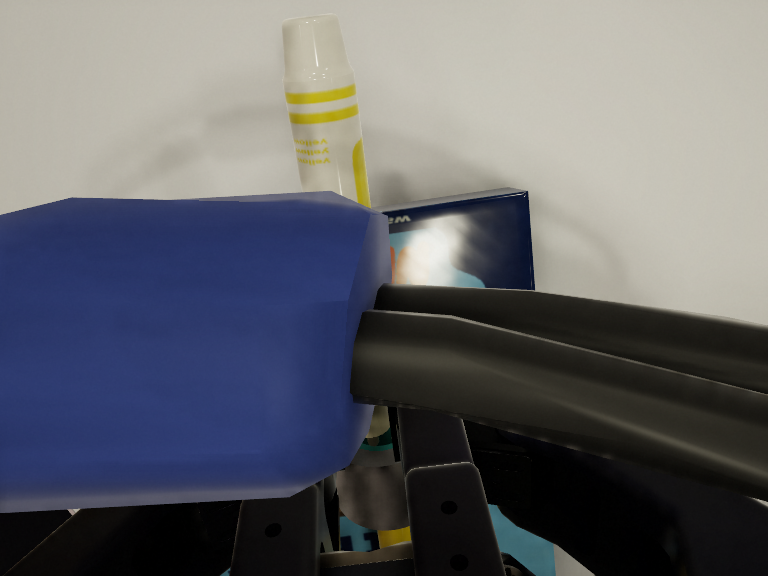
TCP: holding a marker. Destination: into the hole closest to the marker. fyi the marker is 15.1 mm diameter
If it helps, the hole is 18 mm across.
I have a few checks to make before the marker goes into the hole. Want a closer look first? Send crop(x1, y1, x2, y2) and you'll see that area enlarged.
crop(300, 380, 450, 530)
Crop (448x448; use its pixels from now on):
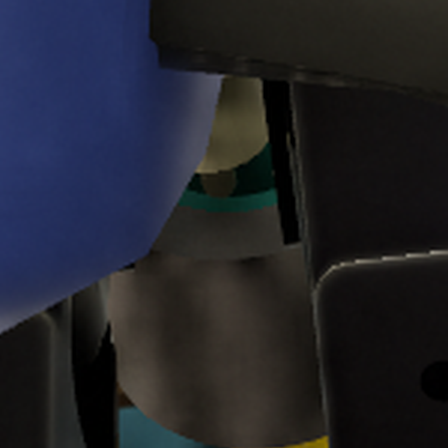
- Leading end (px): (220, 194)
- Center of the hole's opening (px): (240, 132)
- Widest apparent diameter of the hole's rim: 179 px
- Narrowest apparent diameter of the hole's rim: 120 px
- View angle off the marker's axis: 48°
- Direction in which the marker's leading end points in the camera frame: [0.11, 0.88, 0.45]
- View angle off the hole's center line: 49°
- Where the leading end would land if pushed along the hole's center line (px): (221, 195)
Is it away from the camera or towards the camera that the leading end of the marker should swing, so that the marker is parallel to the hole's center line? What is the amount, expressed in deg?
Away, 1°
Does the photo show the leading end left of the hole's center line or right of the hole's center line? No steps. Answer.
Left
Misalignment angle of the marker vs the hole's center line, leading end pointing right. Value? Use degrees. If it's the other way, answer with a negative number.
0
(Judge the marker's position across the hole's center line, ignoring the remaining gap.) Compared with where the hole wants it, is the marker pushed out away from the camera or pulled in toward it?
Pulled in
